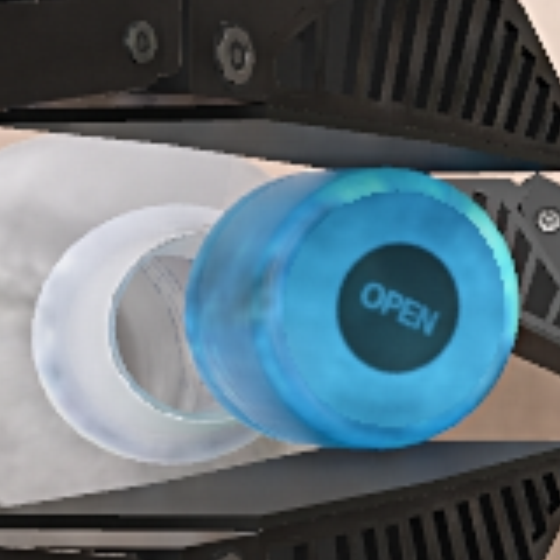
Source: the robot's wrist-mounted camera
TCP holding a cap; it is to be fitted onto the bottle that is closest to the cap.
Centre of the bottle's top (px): [212, 325]
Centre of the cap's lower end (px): [323, 307]
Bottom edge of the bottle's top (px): [205, 429]
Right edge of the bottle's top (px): [319, 330]
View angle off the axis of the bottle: 14 degrees
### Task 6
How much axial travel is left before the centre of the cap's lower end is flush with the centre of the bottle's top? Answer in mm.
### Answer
Unclear when looking along the axis: about 5 to 31 mm. A side view would settle it.
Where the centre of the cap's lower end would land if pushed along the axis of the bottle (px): [256, 321]
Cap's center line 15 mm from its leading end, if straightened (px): [366, 297]
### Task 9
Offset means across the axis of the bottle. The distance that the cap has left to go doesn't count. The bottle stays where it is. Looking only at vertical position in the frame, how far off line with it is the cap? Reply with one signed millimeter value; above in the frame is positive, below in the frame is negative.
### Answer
+0.7 mm
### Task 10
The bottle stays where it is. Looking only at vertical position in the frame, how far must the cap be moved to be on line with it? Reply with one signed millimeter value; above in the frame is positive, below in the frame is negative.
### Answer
-0.7 mm
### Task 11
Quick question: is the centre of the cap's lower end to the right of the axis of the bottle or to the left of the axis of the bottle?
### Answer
Right
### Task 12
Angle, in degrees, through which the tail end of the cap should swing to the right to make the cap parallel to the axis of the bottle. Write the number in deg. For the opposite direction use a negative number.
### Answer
-10
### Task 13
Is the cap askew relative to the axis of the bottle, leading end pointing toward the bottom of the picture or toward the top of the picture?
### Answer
Up
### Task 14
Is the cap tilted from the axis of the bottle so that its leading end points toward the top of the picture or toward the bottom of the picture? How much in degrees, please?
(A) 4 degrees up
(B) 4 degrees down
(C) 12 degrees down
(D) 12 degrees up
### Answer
A
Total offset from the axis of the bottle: 5.1 mm
